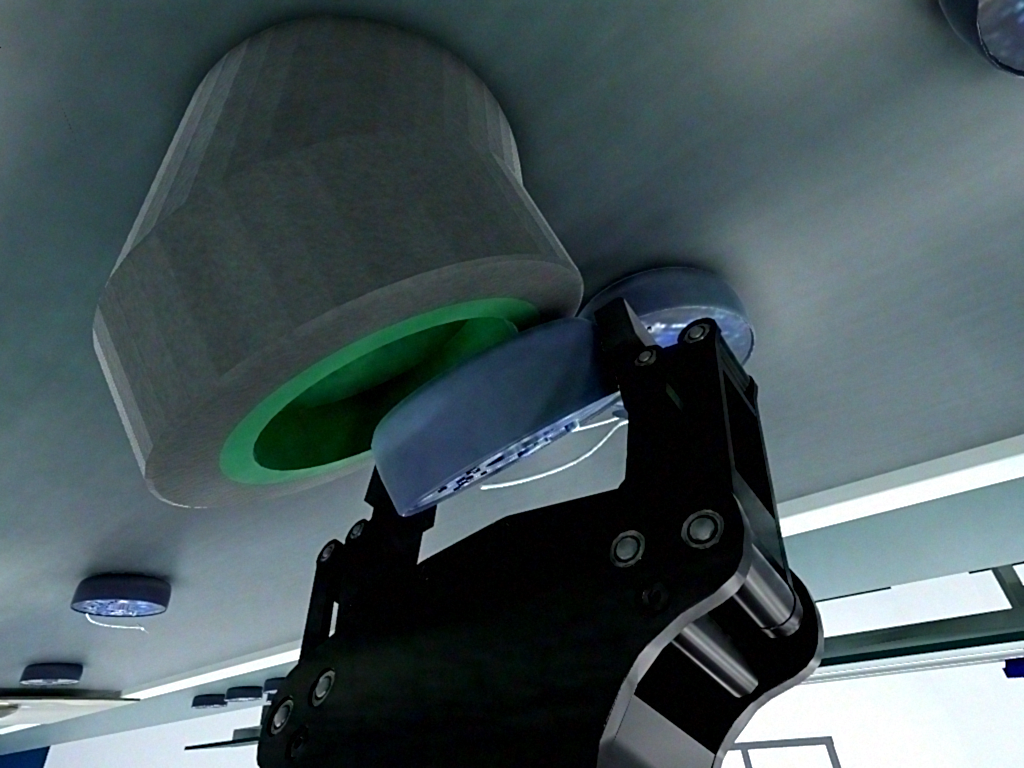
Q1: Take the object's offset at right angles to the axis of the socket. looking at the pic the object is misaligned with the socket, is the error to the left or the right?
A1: to the right
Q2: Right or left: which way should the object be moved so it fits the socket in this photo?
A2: left
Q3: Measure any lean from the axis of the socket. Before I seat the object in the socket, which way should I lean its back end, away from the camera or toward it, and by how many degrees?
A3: Toward the camera, by 3 degrees.
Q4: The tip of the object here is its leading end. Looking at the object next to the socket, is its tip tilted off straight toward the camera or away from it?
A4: Its tip is tilted off toward the camera.
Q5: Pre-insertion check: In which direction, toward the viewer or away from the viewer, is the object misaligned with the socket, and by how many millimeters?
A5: Away from the viewer, 4.6 mm
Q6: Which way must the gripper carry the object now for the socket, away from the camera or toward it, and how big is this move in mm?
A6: Toward the camera, 4.6 mm.
